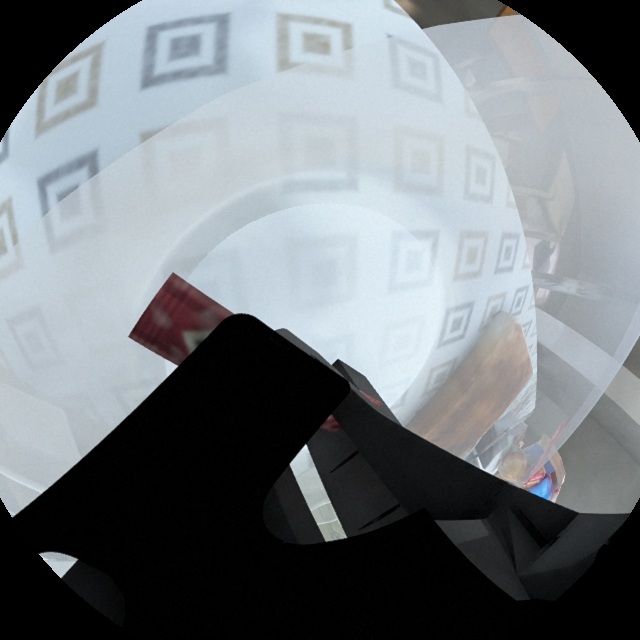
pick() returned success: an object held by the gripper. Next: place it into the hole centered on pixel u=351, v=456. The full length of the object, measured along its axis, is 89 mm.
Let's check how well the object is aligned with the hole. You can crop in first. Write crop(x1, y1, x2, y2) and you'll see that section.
crop(120, 230, 470, 580)
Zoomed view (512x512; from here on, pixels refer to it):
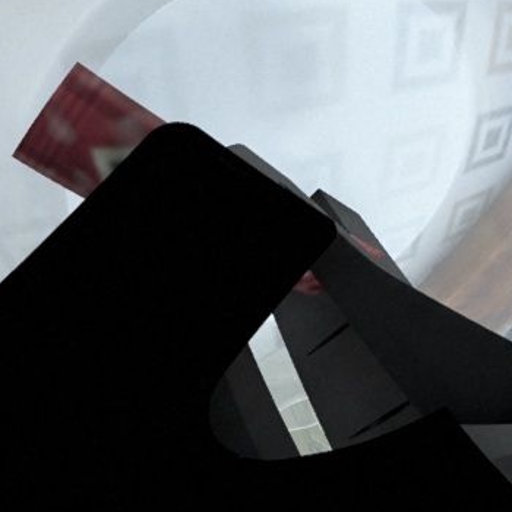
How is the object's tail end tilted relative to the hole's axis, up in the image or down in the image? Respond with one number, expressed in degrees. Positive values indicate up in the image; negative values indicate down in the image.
0.5
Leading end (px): (347, 276)
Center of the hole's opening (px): (338, 331)
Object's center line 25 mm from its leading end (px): (289, 251)
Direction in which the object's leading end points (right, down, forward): [0.66, 0.51, 0.55]
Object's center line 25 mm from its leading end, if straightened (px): (290, 252)
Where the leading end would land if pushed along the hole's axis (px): (356, 280)
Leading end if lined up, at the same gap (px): (329, 329)
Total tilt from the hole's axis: 0.9°
